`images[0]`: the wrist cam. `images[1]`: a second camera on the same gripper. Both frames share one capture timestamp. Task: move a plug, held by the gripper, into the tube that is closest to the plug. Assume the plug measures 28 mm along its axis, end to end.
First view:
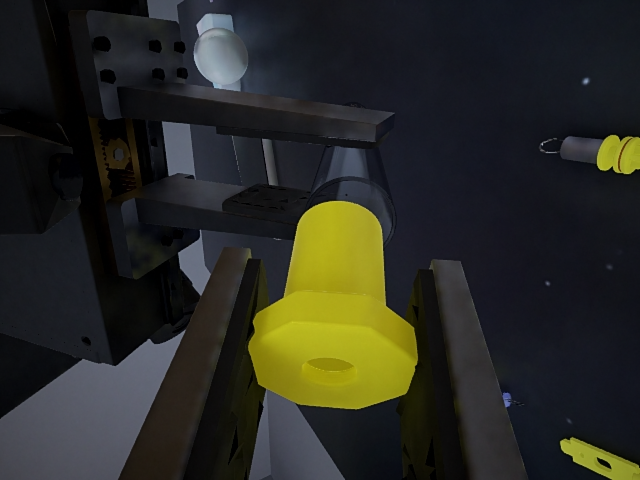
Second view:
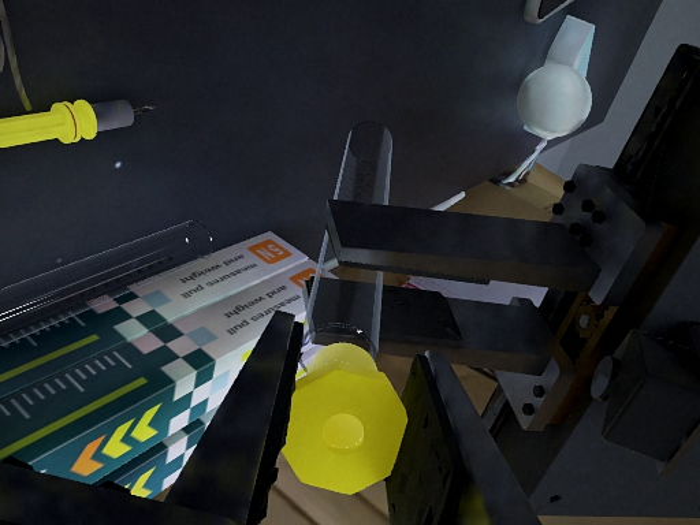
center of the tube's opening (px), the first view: [349, 222]
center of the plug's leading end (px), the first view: [339, 232]
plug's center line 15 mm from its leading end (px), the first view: [334, 296]
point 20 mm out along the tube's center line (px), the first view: [348, 269]
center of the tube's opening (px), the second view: [337, 356]
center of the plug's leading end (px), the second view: [342, 375]
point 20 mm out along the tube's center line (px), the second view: [327, 418]
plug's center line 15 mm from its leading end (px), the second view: [342, 403]
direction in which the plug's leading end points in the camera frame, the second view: [-0.02, -0.20, 0.98]
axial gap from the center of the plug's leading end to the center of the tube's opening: 5.8 mm
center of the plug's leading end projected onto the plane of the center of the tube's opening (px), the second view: [344, 359]
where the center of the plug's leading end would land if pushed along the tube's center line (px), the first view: [340, 221]

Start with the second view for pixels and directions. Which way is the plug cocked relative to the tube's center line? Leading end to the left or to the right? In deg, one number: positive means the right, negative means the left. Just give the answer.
-2.9

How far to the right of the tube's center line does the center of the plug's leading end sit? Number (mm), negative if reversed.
+1.9

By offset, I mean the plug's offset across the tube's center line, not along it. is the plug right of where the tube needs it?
yes

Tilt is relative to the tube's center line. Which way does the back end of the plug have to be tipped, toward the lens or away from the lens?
Away from the lens
